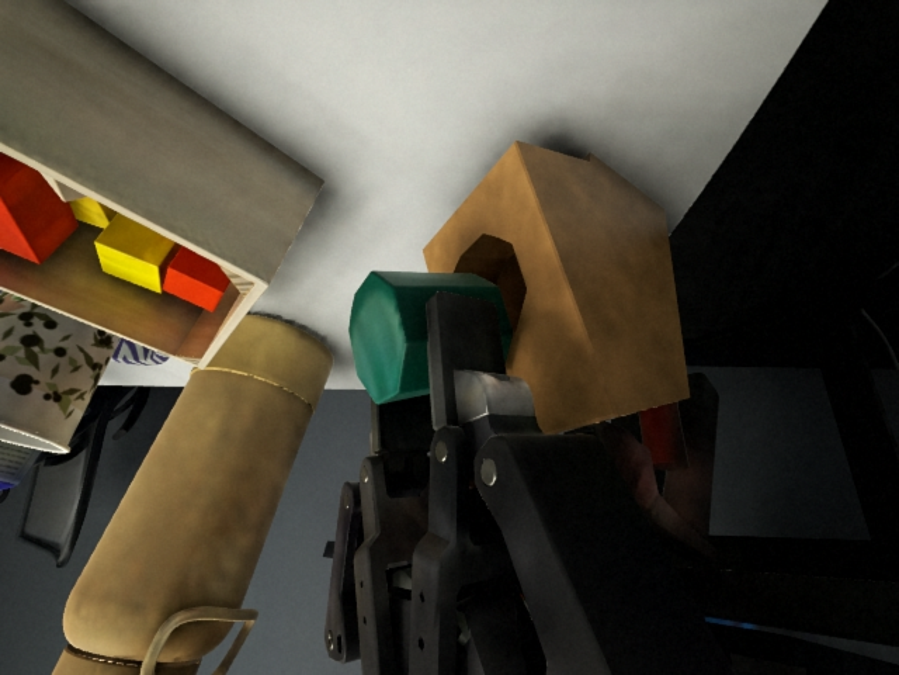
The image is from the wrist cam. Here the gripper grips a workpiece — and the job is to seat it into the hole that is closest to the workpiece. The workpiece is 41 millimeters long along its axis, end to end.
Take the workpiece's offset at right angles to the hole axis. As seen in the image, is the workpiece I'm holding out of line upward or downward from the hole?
downward
